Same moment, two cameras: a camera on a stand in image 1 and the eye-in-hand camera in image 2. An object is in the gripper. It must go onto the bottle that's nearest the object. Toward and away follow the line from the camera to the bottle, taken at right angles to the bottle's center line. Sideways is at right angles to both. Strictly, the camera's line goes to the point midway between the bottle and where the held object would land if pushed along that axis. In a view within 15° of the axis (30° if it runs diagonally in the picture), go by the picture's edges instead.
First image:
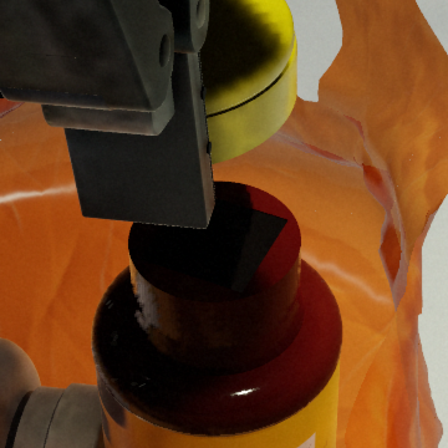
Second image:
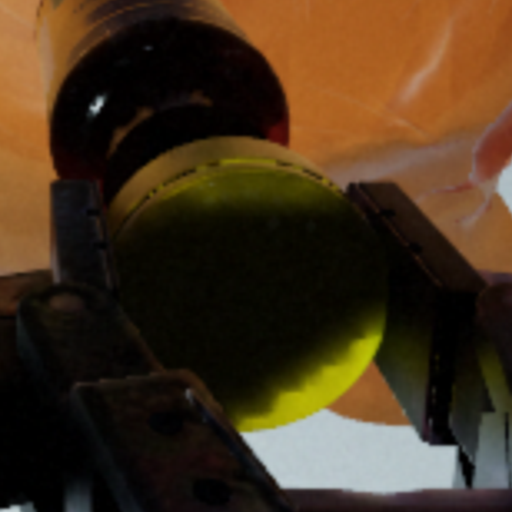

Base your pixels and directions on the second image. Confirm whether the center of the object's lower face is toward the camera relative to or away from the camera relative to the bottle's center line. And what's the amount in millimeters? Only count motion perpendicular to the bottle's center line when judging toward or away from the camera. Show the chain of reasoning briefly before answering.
The second image: leading end at [225, 262], bottle at [190, 186]
The first image: leading end at [181, 92], bottle at [215, 239]
Let g be the gap along the axis, d the offset away from the second image's camera, and s the offset to the right in the second image
s ≈ 0.7 mm
In the second image it looks 12.2 mm out along the axis: 0.46 g + 0.89 d = 12.2
In the first image it looks 25.4 mm out along the axis: 0.71 g + 0.1 d + 0.7 s = 25.4
Solving: g = 35.8 mm, d = -4.8 mm
Answer: toward, 4.8 mm

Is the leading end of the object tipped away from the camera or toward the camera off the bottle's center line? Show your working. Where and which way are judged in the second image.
Leading end at [225, 262]
10 mm back along its center line: [240, 293]
If it were straight, that would be at [240, 297]
The difference has a component of 3.8 px toward the camera
At about 6.19 px/mm, that's 3.8 / 6.19 = 0.6 mm
Its rear end leans asin(0.6 / 10) = 3° that way, so its leading end points away from the camera
Answer: away
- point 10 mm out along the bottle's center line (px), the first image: [213, 200]
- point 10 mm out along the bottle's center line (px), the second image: [200, 211]
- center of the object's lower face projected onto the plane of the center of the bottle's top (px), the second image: [185, 163]
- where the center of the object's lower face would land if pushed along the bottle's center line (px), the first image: [189, 240]
